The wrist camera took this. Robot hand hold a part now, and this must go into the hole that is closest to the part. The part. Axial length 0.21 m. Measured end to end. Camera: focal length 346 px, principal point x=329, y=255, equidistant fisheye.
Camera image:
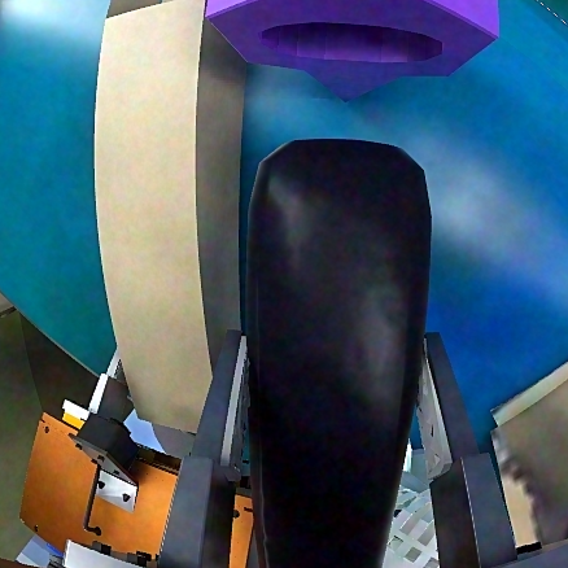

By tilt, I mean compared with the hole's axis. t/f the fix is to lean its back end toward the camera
false
